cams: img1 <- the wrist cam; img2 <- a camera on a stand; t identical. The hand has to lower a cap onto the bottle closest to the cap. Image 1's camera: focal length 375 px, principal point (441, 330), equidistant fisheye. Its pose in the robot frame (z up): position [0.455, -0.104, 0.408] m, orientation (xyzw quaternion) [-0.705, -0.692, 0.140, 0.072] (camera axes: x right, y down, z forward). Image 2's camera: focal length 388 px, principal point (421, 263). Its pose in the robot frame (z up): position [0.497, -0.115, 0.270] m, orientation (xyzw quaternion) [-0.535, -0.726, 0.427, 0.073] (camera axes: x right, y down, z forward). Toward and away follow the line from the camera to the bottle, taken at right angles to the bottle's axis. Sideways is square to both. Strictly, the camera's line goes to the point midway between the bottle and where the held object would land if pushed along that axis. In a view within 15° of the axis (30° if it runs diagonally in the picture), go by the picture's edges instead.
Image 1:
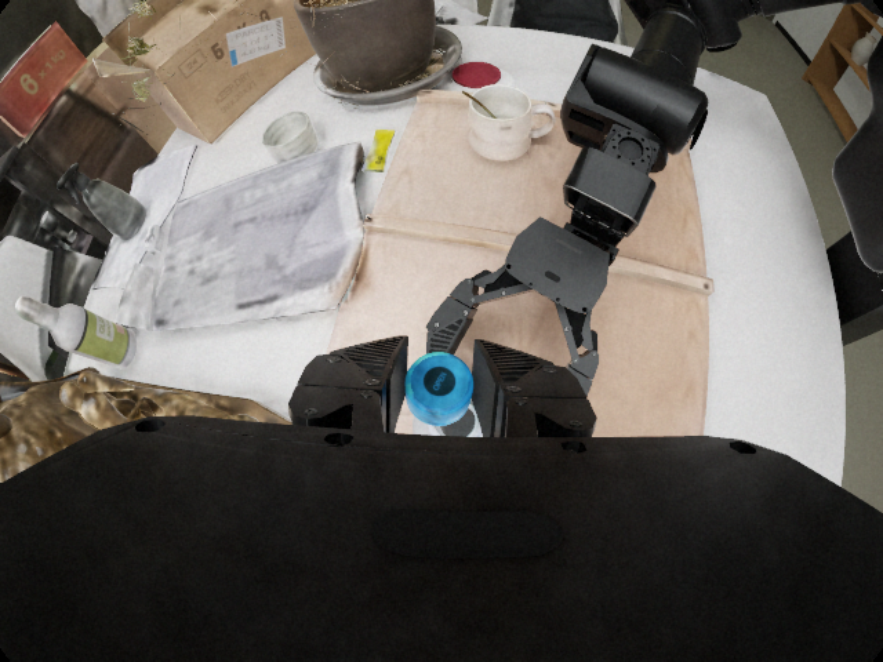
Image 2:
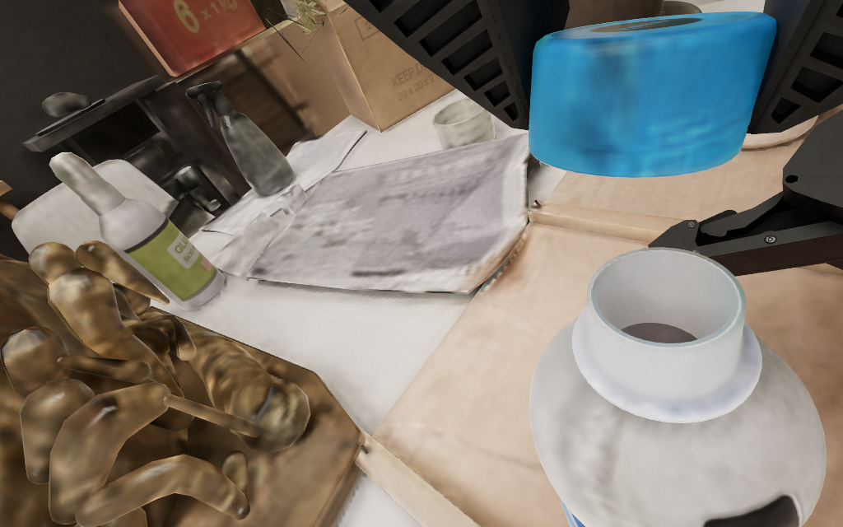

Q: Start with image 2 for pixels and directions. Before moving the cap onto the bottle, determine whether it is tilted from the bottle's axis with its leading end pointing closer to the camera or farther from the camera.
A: closer

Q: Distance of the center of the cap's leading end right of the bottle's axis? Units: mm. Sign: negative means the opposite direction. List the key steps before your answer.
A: Leading end at (624, 144), bottle at (659, 293)
Gap along the axis ≈ 25.6 mm
Pushed straight on, it lands at (627, 253)
Its miss has a component of 32.4 px left
Scale that way ≈ 5.87 px/mm
Offset = 32.4 / 5.87 = 5.5 mm
Answer: -5.5

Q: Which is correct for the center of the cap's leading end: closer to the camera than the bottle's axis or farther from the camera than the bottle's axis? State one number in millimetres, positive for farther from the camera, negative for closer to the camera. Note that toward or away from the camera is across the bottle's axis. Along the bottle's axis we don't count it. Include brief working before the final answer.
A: Leading end at (624, 144), bottle at (659, 293)
Gap along the axis ≈ 25.6 mm
Pushed straight on, it lands at (627, 253)
Its miss has a component of 39.6 px farther from the camera
Scale that way ≈ 3.73 px/mm
Offset = 39.6 / 3.73 = 10.6 mm
Answer: 10.6

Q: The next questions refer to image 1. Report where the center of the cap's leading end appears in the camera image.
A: (438, 395)

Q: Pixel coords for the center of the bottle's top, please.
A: (455, 419)

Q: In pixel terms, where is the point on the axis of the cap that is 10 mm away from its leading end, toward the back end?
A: (439, 387)

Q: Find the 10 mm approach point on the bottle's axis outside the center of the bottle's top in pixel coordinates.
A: (453, 418)

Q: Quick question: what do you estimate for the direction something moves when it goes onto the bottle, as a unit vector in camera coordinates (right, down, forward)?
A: [0.10, 0.29, 0.95]

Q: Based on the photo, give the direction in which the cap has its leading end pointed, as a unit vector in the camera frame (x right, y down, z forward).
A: [-0.04, 0.52, 0.85]

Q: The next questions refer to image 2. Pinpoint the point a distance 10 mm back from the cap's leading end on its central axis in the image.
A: (634, 78)

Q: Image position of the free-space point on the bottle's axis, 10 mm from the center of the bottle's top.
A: (661, 255)

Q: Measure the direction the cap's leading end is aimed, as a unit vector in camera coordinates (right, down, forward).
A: [0.12, 0.83, 0.54]

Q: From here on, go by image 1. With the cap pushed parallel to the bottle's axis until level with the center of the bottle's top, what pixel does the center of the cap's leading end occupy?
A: (443, 401)
